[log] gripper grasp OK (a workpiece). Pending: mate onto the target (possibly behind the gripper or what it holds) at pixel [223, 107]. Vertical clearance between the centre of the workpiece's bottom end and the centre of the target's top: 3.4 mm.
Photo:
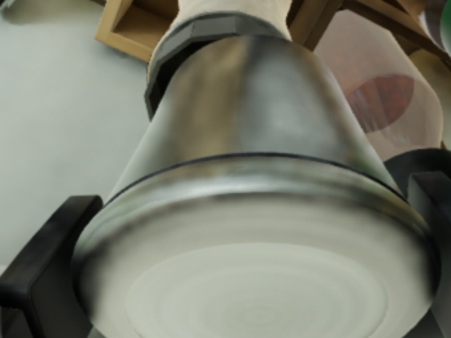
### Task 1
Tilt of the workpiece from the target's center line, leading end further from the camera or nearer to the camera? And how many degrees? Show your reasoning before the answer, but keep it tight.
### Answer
If it were straight, the workpiece would be seen about 32° from end-on
It's seen about 36° from end-on
Its rear end leans 36 - 32 = 4° further from the camera, so its leading end points nearer to the camera
Final answer: 4 deg nearer
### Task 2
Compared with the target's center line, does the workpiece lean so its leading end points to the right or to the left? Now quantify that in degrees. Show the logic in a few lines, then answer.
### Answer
Leading end at (253, 114)
50 mm back along its center line: (256, 270)
If it were straight, that would be at (255, 258)
The difference has a component of 1.9 px to the right
At about 5.44 px/mm, that's 1.9 / 5.44 = 0.3 mm
Its rear end leans asin(0.3 / 50) = 0° that way
Final answer: 0 deg
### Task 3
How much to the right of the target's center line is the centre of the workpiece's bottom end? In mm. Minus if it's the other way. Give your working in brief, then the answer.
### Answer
Leading end at (253, 114), target at (223, 107)
Gap along the axis ≈ 3.4 mm
Pushed straight on, it lands at (253, 108)
Its miss has a component of 29.7 px to the right
Scale that way ≈ 3.67 px/mm
Offset = 29.7 / 3.67 = 8.1 mm
Final answer: 8.1
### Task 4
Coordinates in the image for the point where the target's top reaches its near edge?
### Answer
(225, 32)
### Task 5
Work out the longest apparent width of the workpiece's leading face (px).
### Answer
178
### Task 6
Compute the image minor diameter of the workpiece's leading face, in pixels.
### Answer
146
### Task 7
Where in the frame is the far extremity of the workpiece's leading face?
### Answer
(249, 180)
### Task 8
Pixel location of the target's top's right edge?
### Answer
(303, 110)
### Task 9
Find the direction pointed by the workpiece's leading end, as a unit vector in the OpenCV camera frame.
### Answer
[-0.01, -0.53, 0.85]
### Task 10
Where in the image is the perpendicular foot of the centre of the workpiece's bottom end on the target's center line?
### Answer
(222, 113)
